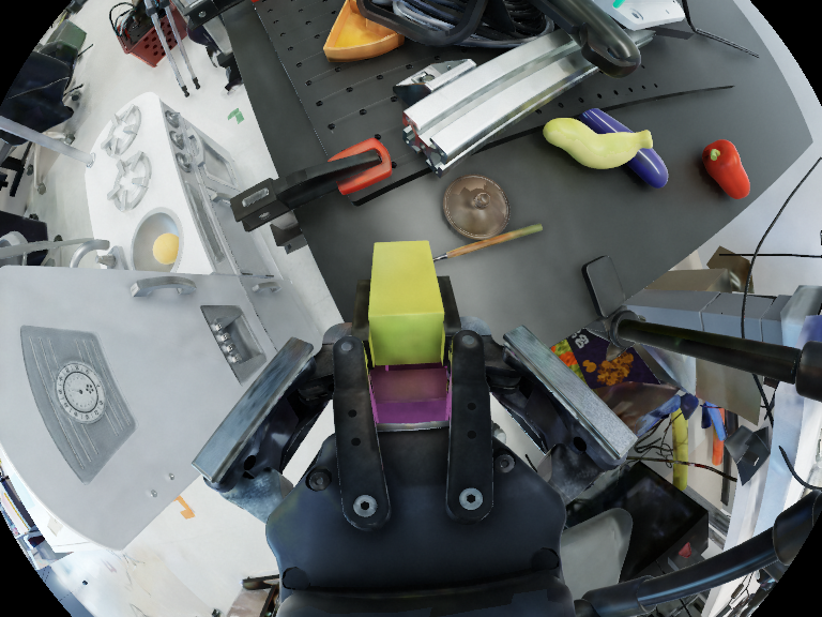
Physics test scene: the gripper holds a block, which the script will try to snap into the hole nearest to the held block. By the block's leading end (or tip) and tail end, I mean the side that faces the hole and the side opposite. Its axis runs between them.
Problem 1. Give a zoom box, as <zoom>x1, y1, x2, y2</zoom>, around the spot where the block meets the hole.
<zoom>300, 200, 500, 400</zoom>
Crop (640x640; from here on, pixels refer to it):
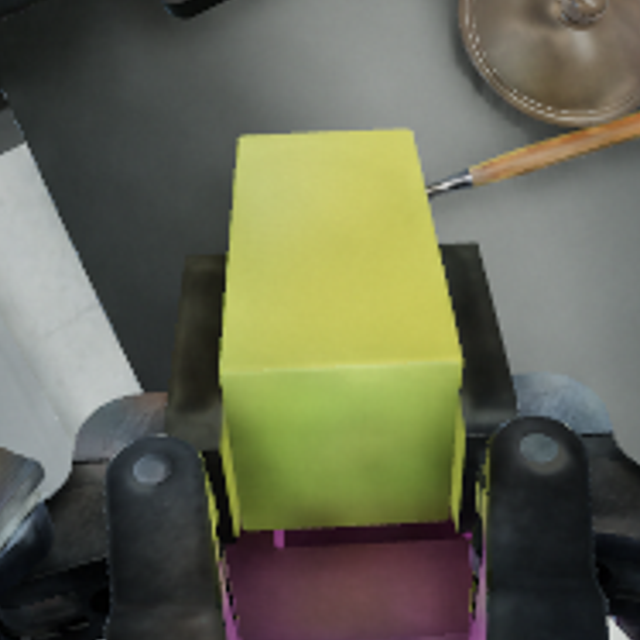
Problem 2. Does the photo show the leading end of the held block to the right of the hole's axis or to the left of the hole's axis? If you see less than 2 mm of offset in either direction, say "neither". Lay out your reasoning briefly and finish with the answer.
Leading end at (337, 384), hole at (368, 408)
Gap along the axis ≈ 5.5 mm
Pushed straight in, it lands at (338, 411)
Its miss has a component of 30.1 px to the left
Scale that way ≈ 6.1 px/mm
Offset = 30.1 / 6.1 = 4.9 mm
So: left
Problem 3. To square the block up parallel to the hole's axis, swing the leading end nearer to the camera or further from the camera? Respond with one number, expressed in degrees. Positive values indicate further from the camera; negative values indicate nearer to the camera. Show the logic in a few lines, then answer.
Leading end at (337, 384)
20 mm back along its center line: (333, 282)
If it were straight, that would be at (332, 276)
The difference has a component of 5.7 px nearer to the camera
At about 3.47 px/mm, that's 5.7 / 3.47 = 1.6 mm
Its tail end leans asin(1.6 / 20) = 5° that way, so its leading end points further from the camera
So: -5
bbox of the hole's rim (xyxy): [273, 304, 485, 548]
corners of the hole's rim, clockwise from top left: (280, 311), (438, 304), (485, 537), (273, 548)
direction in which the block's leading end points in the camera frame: [0.01, 0.77, 0.64]
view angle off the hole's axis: 52°
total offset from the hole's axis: 4.9 mm
